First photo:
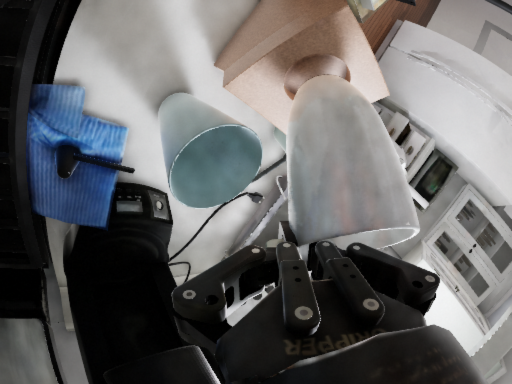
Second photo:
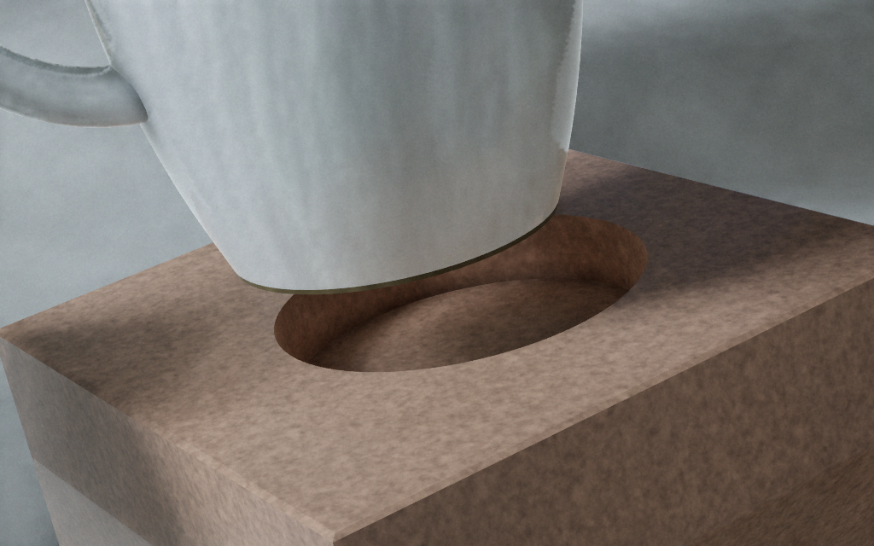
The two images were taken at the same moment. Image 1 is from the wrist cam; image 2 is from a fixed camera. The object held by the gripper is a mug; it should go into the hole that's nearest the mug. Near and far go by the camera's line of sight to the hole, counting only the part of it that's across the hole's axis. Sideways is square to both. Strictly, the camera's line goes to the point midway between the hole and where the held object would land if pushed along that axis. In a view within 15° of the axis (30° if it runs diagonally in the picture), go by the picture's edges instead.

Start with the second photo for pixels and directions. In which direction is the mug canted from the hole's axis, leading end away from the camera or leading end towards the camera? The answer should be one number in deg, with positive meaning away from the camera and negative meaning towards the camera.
-1
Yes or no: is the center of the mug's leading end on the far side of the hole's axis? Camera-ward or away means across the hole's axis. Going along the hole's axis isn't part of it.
no
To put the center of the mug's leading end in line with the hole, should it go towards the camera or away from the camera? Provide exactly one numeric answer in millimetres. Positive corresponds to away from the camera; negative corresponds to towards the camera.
3.5
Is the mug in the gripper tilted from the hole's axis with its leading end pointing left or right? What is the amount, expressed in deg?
0°
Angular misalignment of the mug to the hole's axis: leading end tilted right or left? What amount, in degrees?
0°
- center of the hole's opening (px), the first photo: (317, 82)
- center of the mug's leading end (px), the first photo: (324, 97)
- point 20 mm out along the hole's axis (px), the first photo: (322, 94)
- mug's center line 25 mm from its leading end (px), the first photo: (329, 115)
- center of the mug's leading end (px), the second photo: (396, 231)
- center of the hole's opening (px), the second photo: (459, 287)
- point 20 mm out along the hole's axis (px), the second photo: (437, 189)
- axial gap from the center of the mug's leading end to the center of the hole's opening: 14.9 mm
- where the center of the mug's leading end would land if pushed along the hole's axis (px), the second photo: (414, 304)
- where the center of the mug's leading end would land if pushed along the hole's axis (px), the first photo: (321, 88)
